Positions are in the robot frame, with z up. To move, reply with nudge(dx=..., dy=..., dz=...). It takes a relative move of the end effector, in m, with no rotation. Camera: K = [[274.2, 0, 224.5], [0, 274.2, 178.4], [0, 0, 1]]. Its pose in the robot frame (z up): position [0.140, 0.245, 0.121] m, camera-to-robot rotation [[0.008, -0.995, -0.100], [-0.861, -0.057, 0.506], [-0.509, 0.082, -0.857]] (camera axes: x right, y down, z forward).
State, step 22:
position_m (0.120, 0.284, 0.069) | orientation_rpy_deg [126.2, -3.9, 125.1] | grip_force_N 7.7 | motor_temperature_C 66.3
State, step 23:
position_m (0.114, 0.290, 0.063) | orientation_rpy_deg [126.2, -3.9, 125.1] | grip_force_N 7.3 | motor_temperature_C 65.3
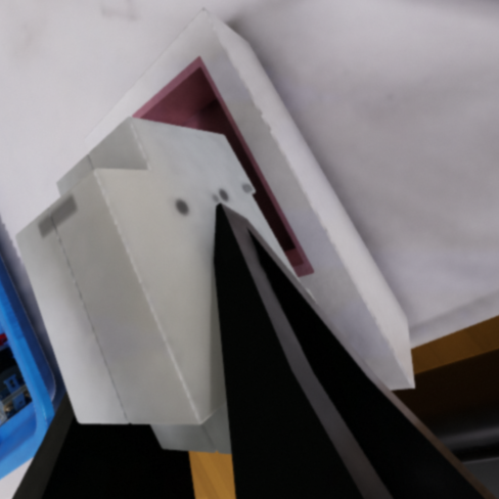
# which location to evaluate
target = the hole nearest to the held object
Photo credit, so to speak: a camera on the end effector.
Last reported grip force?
7.3 N

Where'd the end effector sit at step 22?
(0.120, 0.284, 0.069)

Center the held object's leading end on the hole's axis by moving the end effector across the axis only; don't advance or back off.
nudge(dx=0.020, dy=0.015, dz=0.000)

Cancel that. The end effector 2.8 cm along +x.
nudge(dx=0.028, dy=0.000, dz=0.000)
